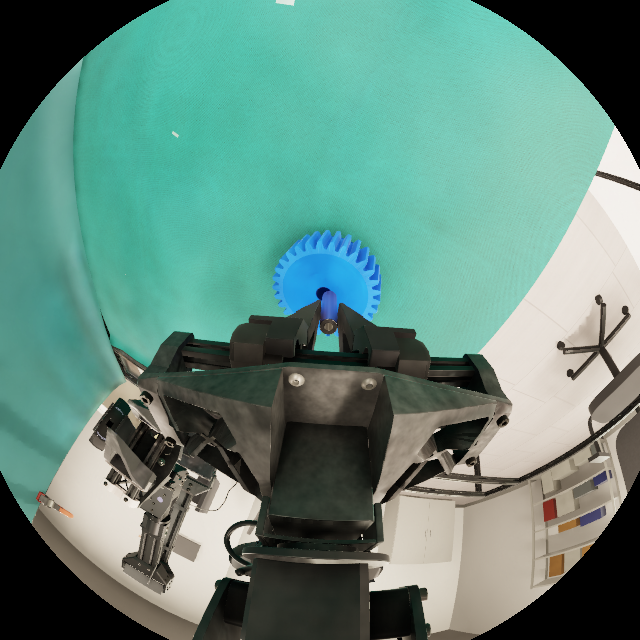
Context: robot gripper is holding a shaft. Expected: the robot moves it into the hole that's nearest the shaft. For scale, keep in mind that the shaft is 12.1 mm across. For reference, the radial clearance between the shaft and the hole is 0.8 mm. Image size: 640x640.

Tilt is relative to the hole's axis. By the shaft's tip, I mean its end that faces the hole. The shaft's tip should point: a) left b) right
b

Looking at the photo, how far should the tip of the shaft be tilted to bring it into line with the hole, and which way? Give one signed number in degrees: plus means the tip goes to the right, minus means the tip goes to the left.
7°

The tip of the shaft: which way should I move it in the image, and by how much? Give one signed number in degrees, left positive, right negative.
-7°

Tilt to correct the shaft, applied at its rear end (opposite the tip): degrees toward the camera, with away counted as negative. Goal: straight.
-14°

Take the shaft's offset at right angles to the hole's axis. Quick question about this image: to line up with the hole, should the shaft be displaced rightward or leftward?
It should be displaced leftward.

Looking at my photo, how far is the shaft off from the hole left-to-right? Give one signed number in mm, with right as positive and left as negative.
+5 mm

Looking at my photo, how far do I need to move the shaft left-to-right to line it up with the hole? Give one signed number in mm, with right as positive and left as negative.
-5 mm
